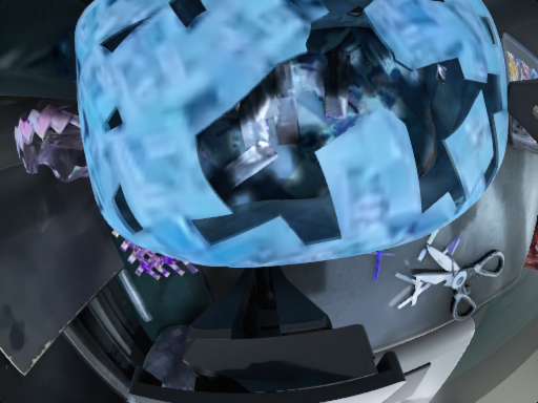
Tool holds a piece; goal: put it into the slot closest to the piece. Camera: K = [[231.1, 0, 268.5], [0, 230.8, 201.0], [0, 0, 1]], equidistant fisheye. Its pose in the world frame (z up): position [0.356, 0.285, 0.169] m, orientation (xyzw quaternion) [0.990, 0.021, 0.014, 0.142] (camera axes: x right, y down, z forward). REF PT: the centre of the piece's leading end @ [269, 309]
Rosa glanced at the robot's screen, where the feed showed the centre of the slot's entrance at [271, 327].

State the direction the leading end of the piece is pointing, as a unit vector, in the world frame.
[0.14, -0.93, 0.35]
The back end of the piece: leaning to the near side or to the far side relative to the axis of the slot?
far side
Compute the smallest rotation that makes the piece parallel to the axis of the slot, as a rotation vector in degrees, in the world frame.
[20, 3, 1]
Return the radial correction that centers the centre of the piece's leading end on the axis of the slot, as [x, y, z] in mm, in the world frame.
[0.6, 0.1, 10.3]
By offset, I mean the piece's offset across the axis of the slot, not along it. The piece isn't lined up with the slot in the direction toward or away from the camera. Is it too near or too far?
Too far
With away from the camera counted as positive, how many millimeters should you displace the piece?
-10.3 mm
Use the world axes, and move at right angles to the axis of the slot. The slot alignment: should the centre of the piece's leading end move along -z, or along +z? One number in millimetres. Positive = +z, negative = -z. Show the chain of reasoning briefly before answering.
Move right ≈ -0.3 mm, along [0.98, 0.16, -0.09]
Move to the far side ≈ -10.3 mm, along [-0.09, -0.02, -1.00]
z: -0.3 × -0.09 + -10.3 × -1.0 = 10.3 mm
So: 10.3
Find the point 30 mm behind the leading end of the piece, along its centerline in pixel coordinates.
[264, 270]
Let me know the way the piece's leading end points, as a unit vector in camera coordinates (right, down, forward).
[0.11, 0.99, -0.07]
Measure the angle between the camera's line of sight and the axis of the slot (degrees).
43°
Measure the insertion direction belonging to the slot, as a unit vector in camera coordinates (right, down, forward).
[0.12, 0.95, 0.28]
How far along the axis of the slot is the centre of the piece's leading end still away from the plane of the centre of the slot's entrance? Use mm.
8.7 mm
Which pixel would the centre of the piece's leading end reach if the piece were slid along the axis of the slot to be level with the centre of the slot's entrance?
[270, 317]
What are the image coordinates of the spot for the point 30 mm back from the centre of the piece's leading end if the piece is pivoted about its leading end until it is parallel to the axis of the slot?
[263, 276]
